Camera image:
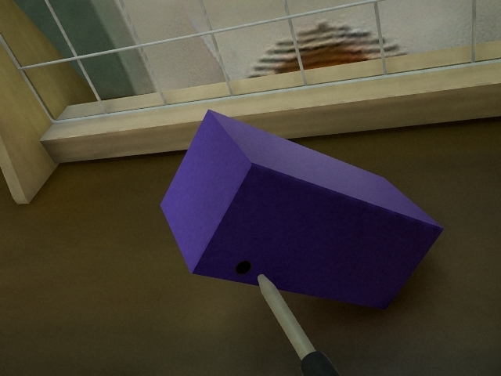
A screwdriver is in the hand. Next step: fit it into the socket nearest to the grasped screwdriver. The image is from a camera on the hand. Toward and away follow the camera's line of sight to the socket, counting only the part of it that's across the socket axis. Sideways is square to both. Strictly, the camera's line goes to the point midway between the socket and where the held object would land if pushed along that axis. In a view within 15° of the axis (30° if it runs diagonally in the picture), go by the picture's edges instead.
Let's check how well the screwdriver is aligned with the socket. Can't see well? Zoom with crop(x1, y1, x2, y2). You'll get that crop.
crop(190, 220, 310, 340)
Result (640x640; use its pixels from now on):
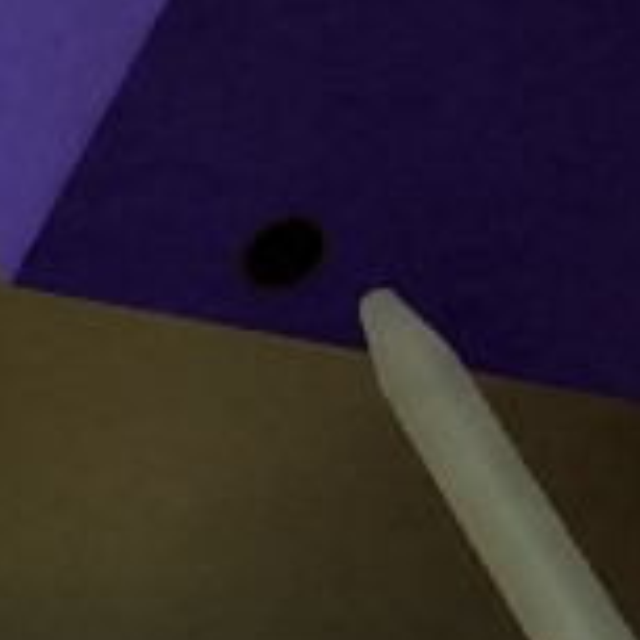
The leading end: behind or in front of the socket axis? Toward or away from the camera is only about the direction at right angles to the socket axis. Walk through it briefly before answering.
Leading end at x=377, y=303, socket at x=284, y=253
Gap along the axis ≈ 9.6 mm
Pushed straight in, it lands at x=318, y=207
Its miss has a component of 22.1 px toward the viewer
Scale that way ≈ 11.22 px/mm
Offset = 22.1 / 11.22 = 2.0 mm
Answer: In front
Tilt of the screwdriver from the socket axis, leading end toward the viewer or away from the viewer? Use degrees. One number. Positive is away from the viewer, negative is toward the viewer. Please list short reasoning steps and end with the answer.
Leading end at x=377, y=303
20 mm back along its center line: x=522, y=541
If it were straight, that would be at x=517, y=534
The difference has a component of 8.5 px away from the viewer
At about 11.42 px/mm, that's 8.5 / 11.42 = 0.7 mm
Its back end leans asin(0.7 / 20) = 2° that way, so its leading end points toward the viewer
Answer: -2
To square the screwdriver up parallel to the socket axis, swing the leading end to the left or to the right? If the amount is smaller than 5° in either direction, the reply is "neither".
neither
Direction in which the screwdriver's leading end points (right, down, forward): [-0.38, -0.53, 0.76]
